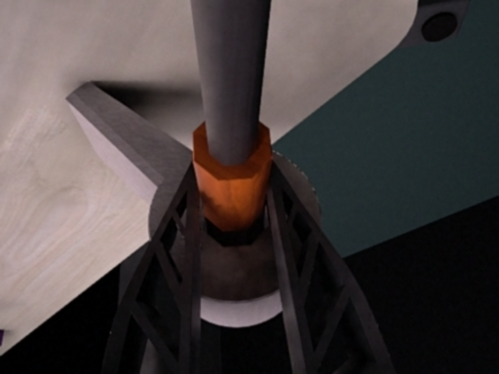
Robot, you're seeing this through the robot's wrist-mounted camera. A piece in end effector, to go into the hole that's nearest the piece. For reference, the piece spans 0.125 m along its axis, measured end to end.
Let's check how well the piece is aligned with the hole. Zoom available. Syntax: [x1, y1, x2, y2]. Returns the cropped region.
[100, 50, 330, 280]
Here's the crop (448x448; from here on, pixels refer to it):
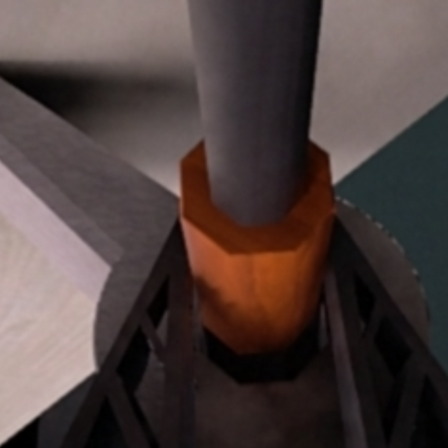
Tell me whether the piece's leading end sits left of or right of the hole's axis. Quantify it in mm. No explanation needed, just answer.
Left, 0.5 mm
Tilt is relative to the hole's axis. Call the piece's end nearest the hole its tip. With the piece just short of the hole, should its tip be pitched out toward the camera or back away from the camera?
Out toward the camera
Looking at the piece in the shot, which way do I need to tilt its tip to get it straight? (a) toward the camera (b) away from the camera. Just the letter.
a
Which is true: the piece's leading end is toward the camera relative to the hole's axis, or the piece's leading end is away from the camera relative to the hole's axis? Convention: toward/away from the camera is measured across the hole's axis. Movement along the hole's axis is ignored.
Away
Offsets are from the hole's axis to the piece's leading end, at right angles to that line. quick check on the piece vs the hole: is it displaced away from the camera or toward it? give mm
away from the camera, 3.3 mm
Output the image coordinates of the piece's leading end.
[257, 299]
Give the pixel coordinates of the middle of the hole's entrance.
[262, 322]
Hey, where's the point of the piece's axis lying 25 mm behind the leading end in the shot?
[257, 234]
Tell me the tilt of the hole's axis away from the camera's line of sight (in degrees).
24°
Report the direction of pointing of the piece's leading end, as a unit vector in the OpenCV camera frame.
[-0.03, 0.37, 0.93]
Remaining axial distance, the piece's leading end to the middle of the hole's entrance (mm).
1.3 mm
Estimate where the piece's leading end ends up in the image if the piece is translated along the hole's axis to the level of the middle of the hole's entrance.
[258, 303]
